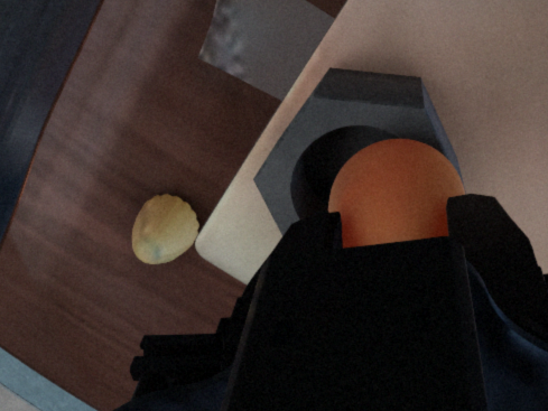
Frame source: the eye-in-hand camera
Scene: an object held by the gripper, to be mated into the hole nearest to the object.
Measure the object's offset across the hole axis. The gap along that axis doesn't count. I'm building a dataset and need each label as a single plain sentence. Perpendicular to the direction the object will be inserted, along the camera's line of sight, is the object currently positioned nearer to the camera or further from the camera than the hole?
It is positioned further from the camera.
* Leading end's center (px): (399, 203)
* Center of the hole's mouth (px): (359, 192)
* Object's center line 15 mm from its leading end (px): (398, 223)
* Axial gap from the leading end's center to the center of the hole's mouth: 2 mm
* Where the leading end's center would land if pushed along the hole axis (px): (399, 201)
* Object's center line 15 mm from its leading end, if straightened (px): (398, 223)
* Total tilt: 0 deg
